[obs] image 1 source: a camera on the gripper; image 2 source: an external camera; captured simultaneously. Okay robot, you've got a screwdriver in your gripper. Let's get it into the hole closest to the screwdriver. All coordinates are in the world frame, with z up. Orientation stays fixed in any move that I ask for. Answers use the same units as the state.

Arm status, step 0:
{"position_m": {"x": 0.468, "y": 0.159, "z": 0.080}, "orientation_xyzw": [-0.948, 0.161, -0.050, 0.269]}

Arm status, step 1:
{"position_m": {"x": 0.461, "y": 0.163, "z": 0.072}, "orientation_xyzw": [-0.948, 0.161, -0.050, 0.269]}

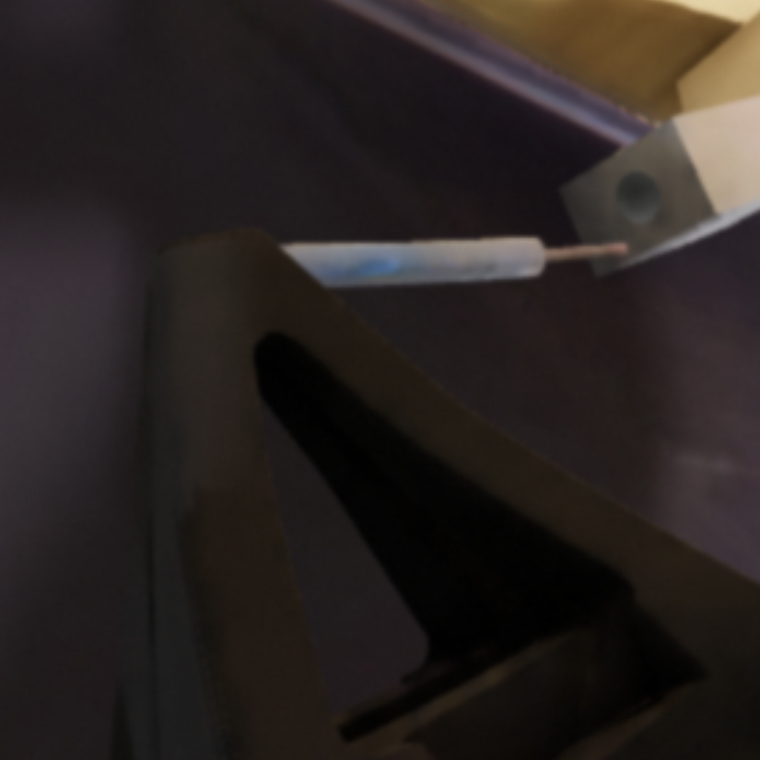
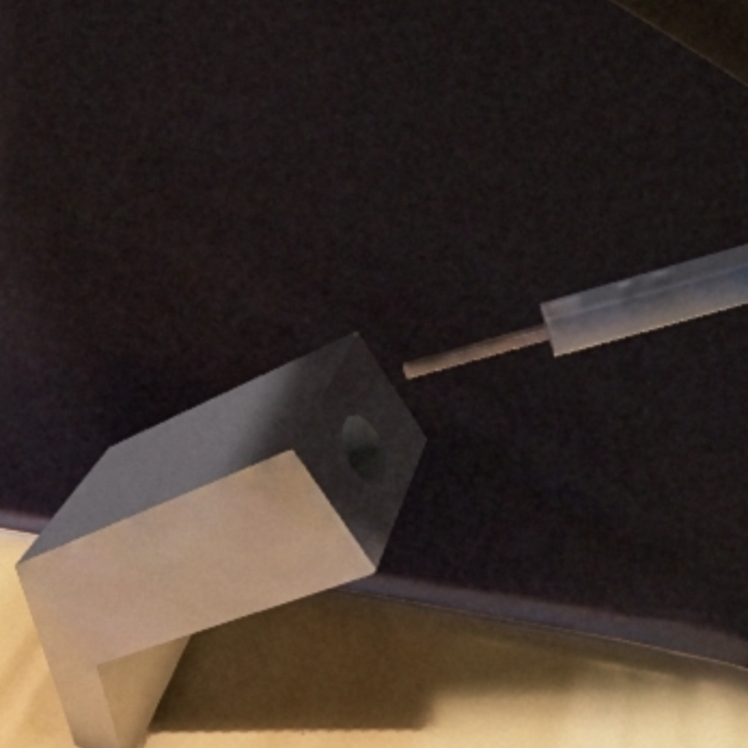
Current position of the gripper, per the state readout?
{"x": 0.461, "y": 0.163, "z": 0.072}

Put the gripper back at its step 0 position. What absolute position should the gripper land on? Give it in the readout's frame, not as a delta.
{"x": 0.468, "y": 0.159, "z": 0.080}

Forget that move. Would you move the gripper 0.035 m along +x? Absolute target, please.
{"x": 0.496, "y": 0.163, "z": 0.072}
